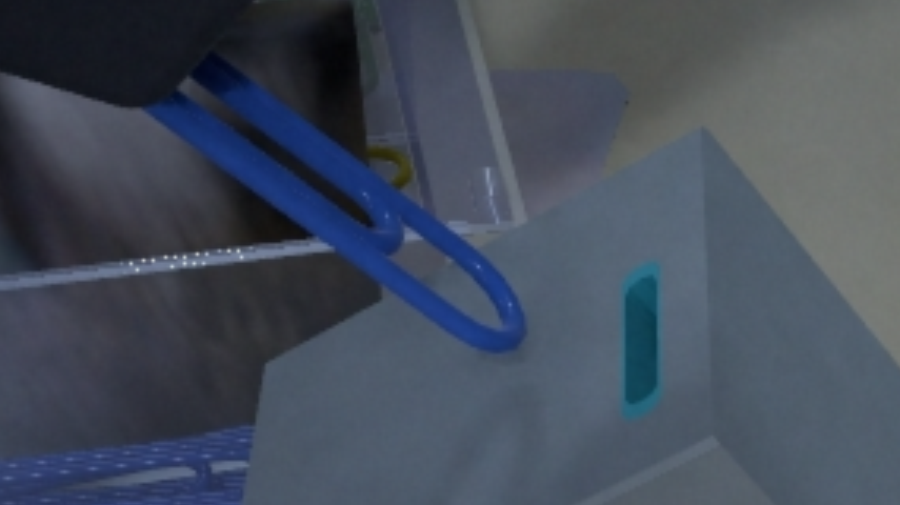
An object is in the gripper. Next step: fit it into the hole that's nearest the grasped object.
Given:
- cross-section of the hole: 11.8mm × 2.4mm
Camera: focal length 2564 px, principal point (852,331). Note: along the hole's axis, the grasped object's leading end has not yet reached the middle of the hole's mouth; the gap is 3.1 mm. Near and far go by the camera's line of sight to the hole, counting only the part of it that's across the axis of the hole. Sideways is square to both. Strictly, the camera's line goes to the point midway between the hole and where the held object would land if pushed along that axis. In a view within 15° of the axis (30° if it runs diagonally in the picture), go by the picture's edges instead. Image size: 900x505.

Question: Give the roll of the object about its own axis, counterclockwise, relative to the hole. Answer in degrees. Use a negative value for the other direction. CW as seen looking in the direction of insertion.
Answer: 9
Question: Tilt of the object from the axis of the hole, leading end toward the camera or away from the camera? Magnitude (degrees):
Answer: Toward, 12°
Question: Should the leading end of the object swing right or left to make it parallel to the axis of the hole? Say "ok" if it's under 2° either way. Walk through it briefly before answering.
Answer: Leading end at (524,334)
20 mm back along its center line: (264,142)
If it were straight, that would be at (319,116)
The difference has a component of 60.6 px left
At about 17.18 px/mm, that's 60.6 / 17.18 = 3.5 mm
Its rear end leans asin(3.5 / 20) = 10° that way, so its leading end points right
Answer: Left
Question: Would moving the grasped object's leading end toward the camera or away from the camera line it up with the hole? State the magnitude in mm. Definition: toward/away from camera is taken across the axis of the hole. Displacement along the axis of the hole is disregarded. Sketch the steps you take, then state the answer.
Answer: Leading end at (524,334), hole at (641,338)
Gap along the axis ≈ 3.1 mm
Pushed straight in, it lands at (552,365)
Its miss has a component of 38.9 px away from the camera
Scale that way ≈ 8.48 px/mm
Offset = 38.9 / 8.48 = 4.6 mm
Answer: Toward, 4.6 mm
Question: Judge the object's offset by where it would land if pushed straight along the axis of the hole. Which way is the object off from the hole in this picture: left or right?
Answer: left
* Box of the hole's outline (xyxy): [625, 276, 657, 402]
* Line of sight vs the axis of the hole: 58°
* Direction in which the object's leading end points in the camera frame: [0.72, 0.57, 0.40]
